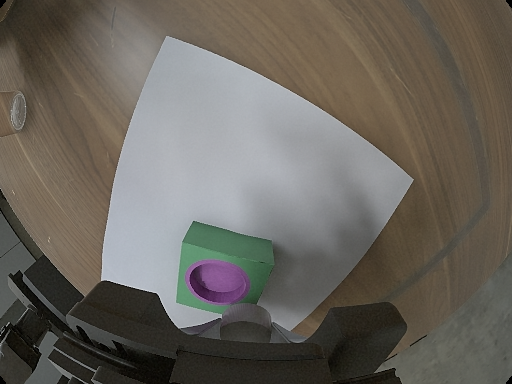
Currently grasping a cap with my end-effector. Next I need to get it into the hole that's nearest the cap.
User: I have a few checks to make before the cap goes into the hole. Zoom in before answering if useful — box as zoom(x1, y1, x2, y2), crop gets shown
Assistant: zoom(170, 220, 330, 380)
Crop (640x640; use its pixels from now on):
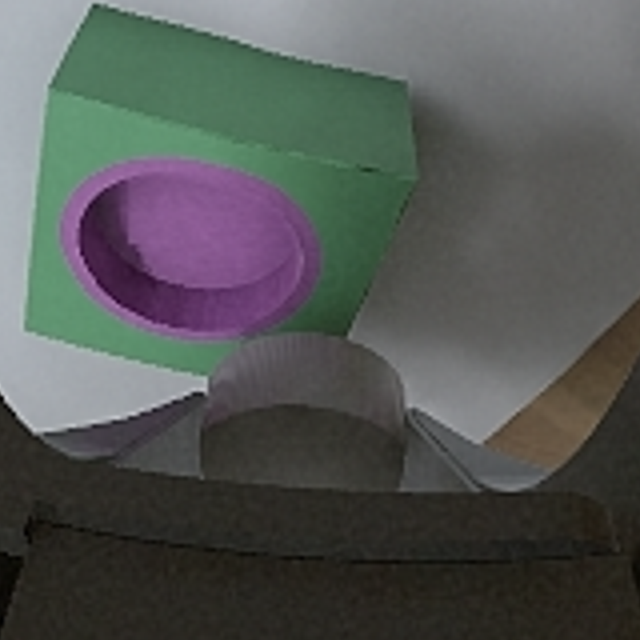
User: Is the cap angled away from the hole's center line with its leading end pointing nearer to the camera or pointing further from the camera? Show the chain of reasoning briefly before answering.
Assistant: If it were straight, the cap would be seen about 54° from end-on
It's seen about 49° from end-on
Its tail end leans 54 - 49 = 5° nearer to the camera, so its leading end points further from the camera
=> further
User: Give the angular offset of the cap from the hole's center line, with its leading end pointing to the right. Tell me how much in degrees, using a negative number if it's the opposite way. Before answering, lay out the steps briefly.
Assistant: Leading end at (310, 398)
10 mm back along its center line: (308, 438)
If it were straight, that would be at (309, 441)
The difference has a component of 1.8 px to the left
At about 5.59 px/mm, that's 1.8 / 5.59 = 0.3 mm
Its tail end leans asin(0.3 / 10) = 2° that way, so its leading end points to the right
=> 2
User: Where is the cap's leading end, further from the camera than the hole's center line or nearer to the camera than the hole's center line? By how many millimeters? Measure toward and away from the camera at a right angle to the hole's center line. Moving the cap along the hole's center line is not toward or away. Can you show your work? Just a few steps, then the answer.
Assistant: Leading end at (310, 398), hole at (188, 257)
Gap along the axis ≈ 9.2 mm
Pushed straight in, it lands at (311, 362)
Its miss has a component of 90.1 px further from the camera
Scale that way ≈ 3.43 px/mm
Offset = 90.1 / 3.43 = 26.3 mm
=> 26.3 mm further
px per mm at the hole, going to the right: 5.7
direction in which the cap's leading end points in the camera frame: [0.01, -0.26, 0.96]
